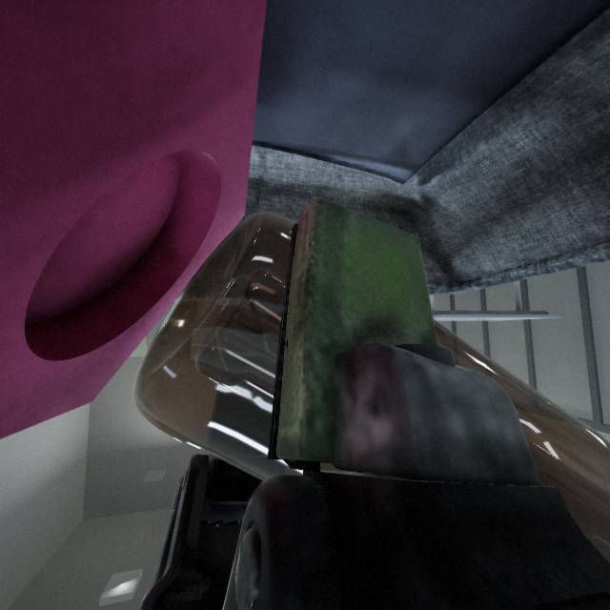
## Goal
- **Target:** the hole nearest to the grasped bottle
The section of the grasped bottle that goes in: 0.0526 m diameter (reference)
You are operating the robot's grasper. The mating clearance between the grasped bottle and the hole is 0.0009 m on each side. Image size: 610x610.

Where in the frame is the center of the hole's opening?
[149, 260]
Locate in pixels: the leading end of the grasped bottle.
[201, 298]
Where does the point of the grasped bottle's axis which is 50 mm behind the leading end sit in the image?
[374, 403]
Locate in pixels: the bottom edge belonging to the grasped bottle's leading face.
[137, 391]
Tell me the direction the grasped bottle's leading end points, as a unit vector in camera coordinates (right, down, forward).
[-0.83, -0.54, -0.16]
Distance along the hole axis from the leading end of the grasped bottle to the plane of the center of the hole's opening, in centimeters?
1.5 cm
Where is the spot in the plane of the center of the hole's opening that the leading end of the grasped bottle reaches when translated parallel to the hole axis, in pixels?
[144, 259]
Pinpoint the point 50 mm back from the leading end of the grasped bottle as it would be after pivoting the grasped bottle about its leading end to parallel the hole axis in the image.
[371, 413]
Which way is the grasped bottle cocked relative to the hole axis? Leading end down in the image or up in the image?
Down
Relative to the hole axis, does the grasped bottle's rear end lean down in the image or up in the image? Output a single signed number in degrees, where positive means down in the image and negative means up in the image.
-3
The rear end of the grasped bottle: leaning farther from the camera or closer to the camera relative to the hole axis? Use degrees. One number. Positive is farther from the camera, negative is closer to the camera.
1
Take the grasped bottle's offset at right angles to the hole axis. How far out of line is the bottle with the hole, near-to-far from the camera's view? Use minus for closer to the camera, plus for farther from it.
-3 mm
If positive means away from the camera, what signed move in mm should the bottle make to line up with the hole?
+3 mm
